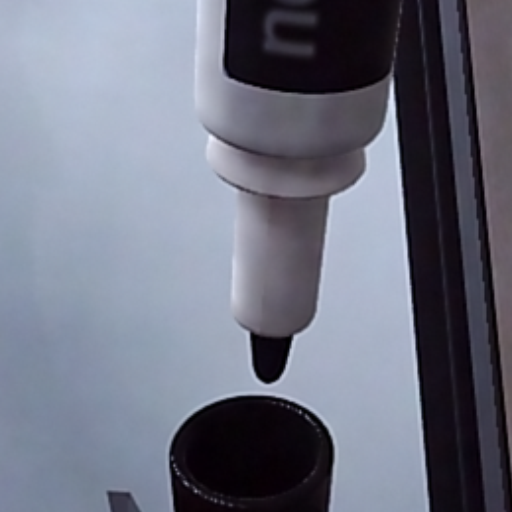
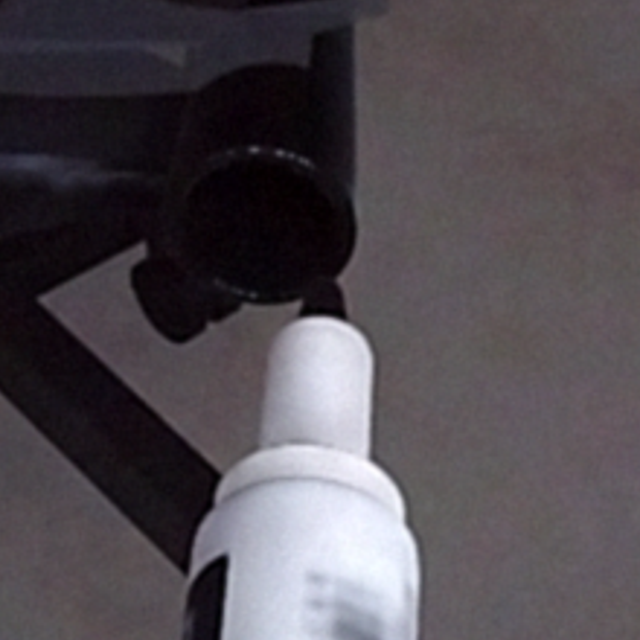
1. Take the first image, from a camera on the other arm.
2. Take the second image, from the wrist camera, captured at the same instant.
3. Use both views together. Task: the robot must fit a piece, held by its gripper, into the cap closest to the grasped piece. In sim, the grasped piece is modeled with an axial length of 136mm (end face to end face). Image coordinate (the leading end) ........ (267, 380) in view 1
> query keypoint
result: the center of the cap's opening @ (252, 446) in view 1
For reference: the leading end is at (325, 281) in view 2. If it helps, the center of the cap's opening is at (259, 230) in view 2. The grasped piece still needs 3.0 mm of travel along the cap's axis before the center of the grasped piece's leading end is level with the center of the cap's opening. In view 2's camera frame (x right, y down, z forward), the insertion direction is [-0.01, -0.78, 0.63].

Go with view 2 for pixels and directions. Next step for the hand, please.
Swing the piece's back end 3 deg toward the camera, pivoting on its leading end. Shift the piece 5.1 mm left and 1.7 mm toward the camera. Then guide it straight in.
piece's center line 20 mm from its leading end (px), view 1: (284, 188)
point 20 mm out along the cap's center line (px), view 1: (254, 254)
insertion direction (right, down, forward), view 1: [-0.06, 0.86, 0.50]
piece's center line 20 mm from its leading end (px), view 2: (311, 479)
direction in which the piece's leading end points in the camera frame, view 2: [0.00, -0.81, 0.58]
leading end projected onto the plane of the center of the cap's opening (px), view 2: (327, 255)
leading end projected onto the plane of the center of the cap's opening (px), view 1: (267, 406)
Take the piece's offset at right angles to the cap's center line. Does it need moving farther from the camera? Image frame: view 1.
No.
